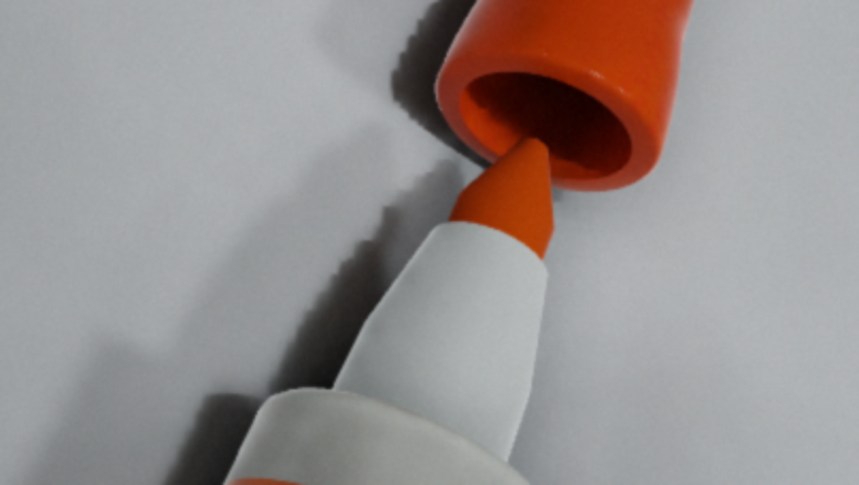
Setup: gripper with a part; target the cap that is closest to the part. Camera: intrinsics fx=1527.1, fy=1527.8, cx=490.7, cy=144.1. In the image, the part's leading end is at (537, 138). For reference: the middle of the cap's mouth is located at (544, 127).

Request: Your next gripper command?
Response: It's lined up and straight, so slide it straight in.
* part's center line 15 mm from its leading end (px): (449, 353)
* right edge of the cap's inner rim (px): (629, 159)
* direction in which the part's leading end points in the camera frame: [0.34, -0.80, 0.50]
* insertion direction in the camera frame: [0.32, -0.81, 0.50]
